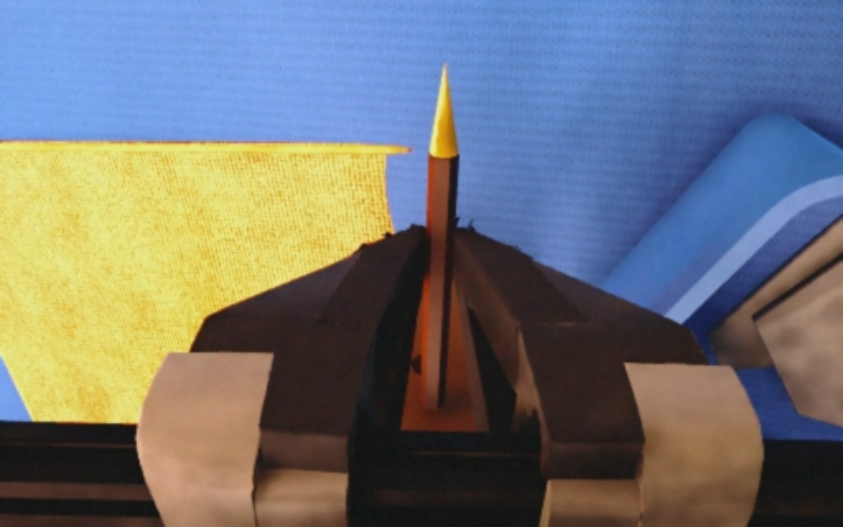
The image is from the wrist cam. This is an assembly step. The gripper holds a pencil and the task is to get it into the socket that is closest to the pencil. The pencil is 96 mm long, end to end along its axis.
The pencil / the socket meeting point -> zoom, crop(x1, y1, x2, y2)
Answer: crop(340, 297, 570, 527)
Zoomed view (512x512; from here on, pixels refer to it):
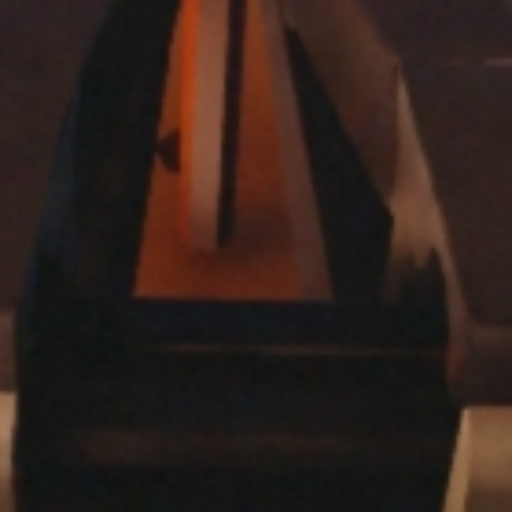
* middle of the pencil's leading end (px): (205, 234)
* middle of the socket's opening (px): (189, 153)
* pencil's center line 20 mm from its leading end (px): (211, 114)
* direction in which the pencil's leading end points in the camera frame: [-0.03, 0.84, 0.54]
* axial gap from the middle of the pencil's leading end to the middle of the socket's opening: 2 mm
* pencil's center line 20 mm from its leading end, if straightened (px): (236, 117)
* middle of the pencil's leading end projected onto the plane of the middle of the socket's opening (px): (202, 246)
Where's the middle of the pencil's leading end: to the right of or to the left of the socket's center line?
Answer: right
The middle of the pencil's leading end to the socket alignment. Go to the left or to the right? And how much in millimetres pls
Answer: 5 mm left
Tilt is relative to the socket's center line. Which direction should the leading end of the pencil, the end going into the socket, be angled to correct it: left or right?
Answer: left
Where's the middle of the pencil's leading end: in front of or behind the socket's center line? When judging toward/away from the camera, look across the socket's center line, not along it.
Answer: in front
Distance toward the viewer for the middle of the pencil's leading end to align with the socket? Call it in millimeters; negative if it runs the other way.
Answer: -17
